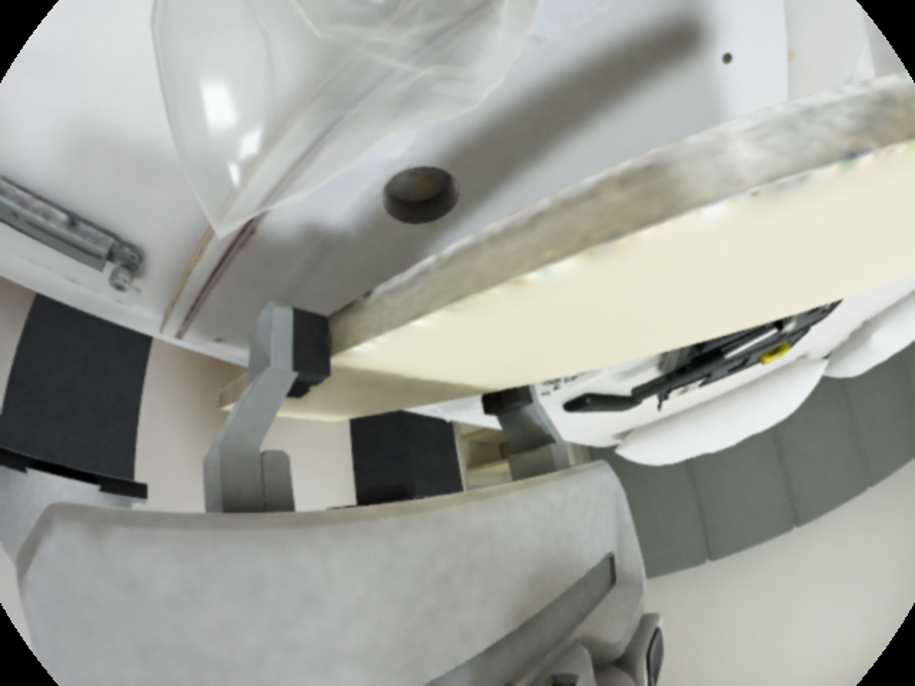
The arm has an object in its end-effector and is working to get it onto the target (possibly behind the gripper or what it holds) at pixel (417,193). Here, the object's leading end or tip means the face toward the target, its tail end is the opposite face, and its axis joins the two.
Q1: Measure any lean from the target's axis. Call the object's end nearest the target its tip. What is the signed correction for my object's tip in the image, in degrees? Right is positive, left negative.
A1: -6°
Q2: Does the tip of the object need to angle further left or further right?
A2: Further left
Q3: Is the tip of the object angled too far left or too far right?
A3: Too far right
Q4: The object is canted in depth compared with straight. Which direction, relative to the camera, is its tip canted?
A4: Toward the camera
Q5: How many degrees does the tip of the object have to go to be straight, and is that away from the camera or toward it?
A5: 8°, away from the camera
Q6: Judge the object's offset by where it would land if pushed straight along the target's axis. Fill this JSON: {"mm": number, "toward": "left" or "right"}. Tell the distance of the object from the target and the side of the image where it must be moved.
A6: {"mm": 14.1, "toward": "left"}
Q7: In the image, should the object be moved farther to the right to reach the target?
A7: No
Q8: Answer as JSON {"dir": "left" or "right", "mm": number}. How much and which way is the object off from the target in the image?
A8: {"dir": "right", "mm": 14.1}
